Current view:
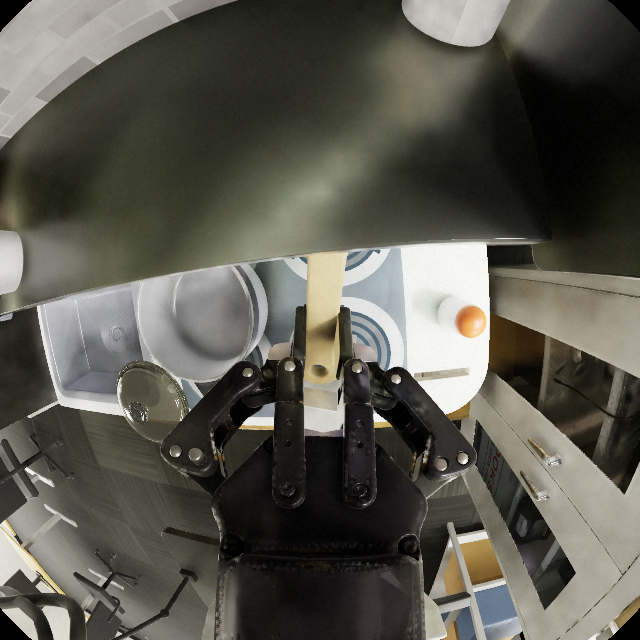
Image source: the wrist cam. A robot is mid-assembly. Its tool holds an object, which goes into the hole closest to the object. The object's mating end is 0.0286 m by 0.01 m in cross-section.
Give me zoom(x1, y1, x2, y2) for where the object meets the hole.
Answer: zoom(230, 240, 410, 420)
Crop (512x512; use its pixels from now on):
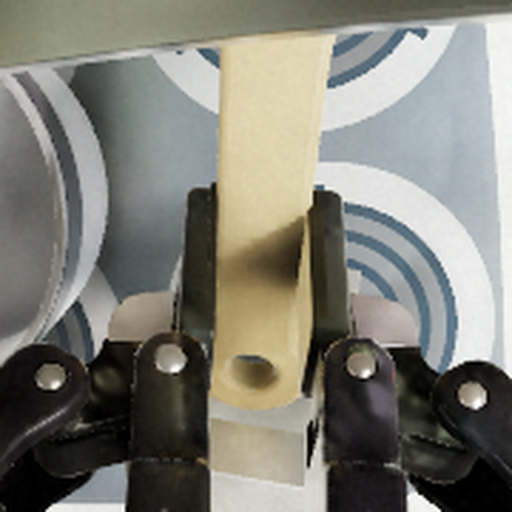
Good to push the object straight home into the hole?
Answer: No. Roll the object 4° clockwise, as seen from its rear end. Then guide it straight in.
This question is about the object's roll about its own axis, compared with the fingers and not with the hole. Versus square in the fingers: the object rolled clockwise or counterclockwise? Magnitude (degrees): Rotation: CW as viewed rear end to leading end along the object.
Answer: clockwise, 6°
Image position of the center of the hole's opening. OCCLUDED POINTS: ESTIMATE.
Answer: (248, 400)
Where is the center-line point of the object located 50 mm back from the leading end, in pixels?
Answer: (261, 243)
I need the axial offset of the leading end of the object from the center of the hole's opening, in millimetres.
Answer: 0.4 mm
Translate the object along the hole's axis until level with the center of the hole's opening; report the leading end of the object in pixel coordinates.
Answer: (249, 398)
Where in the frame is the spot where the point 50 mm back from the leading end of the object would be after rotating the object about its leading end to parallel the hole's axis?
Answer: (265, 244)
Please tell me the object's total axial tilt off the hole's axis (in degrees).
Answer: 1°
